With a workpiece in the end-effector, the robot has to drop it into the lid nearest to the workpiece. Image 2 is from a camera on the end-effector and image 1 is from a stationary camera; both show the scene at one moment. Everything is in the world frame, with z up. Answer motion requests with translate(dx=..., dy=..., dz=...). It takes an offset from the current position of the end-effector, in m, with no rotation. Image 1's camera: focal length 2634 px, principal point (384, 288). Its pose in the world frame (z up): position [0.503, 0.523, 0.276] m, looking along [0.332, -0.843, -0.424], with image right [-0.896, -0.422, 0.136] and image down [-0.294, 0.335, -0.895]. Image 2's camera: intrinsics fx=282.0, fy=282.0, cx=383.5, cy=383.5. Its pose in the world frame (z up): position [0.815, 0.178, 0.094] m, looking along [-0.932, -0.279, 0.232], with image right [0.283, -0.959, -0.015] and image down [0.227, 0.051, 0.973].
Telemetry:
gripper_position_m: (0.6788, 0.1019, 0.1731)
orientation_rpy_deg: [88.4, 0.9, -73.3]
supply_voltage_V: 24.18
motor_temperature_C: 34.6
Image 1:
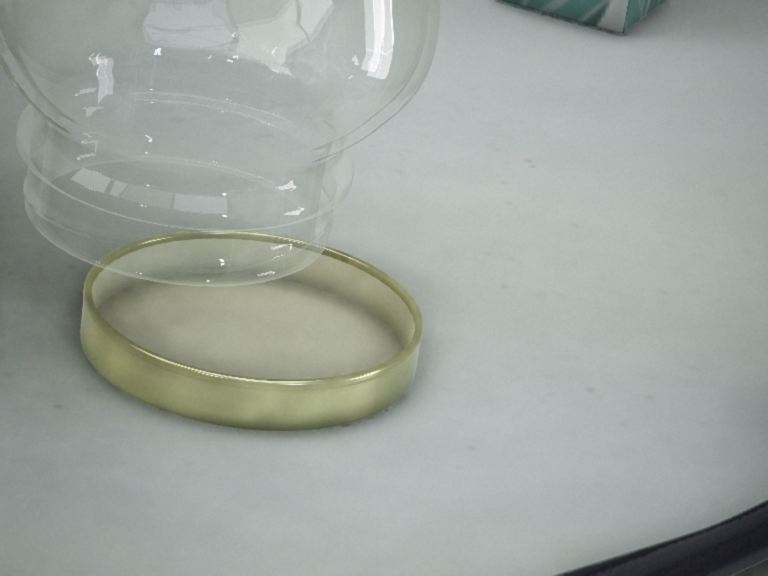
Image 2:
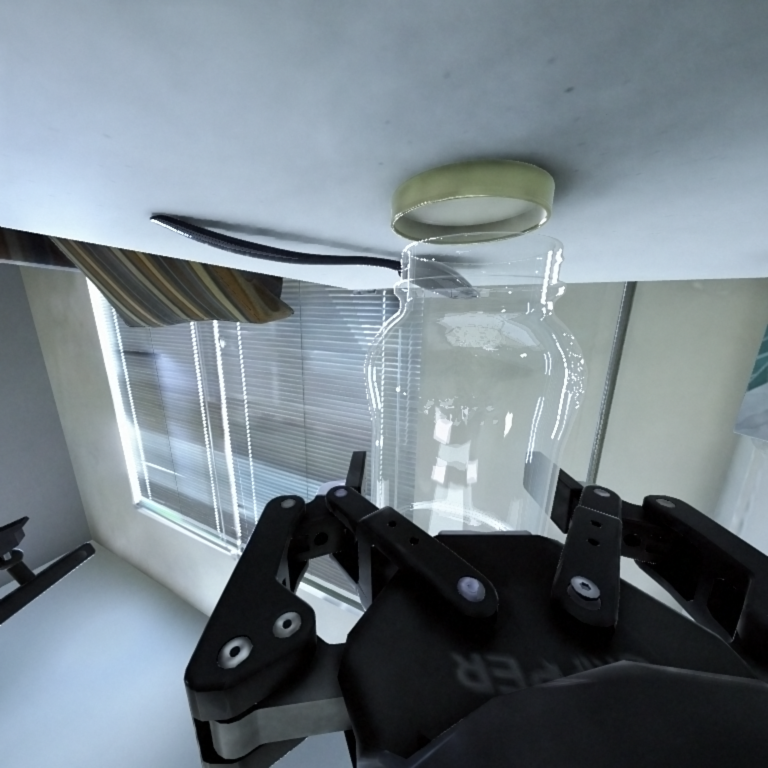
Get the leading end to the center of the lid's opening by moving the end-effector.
translate(dx=-0.0166, dy=-0.0040, dz=-0.0136)
